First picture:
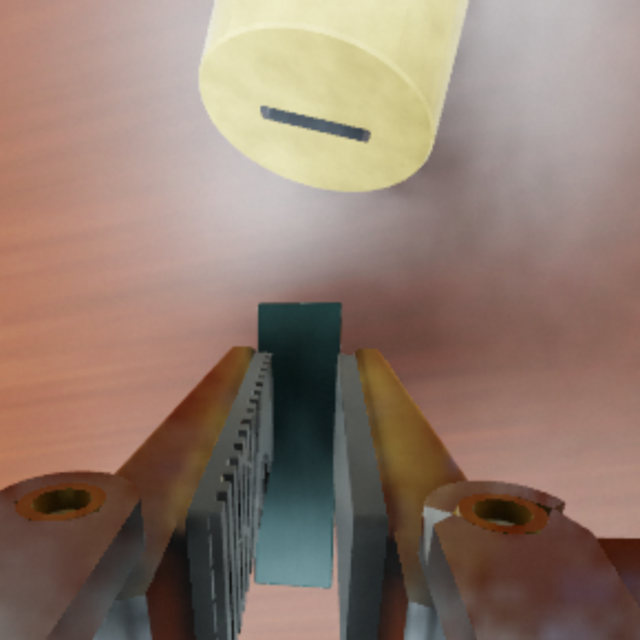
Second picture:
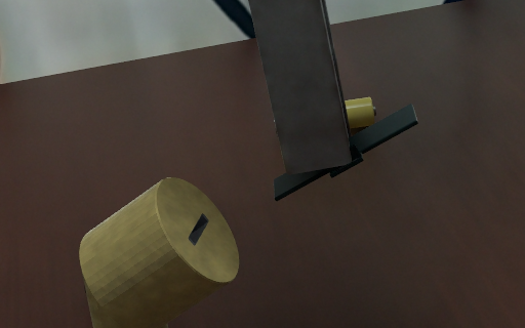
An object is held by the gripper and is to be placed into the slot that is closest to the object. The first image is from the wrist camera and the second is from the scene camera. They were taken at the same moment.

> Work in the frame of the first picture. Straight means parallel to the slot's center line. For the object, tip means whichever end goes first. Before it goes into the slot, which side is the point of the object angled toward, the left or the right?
It's angled toward the left.
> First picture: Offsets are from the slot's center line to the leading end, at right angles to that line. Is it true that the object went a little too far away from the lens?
Yes
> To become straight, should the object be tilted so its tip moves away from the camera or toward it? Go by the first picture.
It should be tilted so its tip moves away from the camera.
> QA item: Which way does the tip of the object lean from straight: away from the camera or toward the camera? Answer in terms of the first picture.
The tip leans 7° toward the camera.
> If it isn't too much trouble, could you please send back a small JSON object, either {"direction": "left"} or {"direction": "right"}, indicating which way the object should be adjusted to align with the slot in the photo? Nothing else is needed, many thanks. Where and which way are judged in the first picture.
{"direction": "left"}
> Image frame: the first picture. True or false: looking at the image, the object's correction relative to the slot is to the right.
False
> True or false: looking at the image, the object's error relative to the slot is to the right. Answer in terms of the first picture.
True
